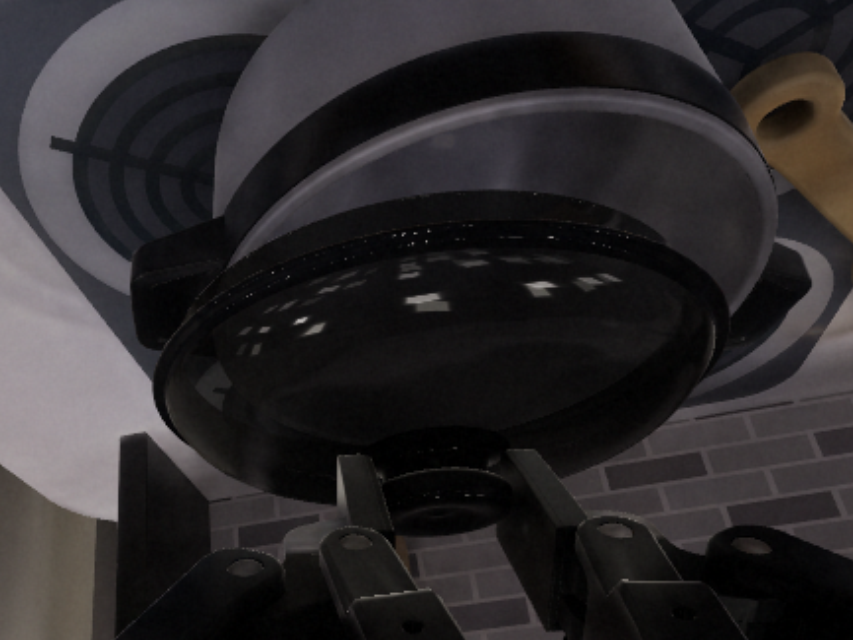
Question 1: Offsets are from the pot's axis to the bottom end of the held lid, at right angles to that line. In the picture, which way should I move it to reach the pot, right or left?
right

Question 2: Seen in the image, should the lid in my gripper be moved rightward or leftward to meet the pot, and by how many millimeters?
Rightward, 14.0 mm

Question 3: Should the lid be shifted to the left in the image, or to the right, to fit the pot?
It should be shifted to the right.

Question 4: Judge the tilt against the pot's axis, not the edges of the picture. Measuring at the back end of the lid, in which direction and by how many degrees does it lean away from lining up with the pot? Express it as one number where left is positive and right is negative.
+4°

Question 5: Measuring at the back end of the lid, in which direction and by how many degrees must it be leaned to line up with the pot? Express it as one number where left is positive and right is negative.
-4°

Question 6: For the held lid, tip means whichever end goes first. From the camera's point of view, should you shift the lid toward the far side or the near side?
The far side

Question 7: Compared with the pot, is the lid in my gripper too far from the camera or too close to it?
It's too close to the camera.

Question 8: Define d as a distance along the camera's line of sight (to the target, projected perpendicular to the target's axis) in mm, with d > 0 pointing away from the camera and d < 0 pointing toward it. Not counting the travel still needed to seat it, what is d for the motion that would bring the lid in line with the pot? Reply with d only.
6.3

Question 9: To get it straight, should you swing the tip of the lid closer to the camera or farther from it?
farther

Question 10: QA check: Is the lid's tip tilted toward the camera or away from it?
The tip is tilted 4° toward the camera.
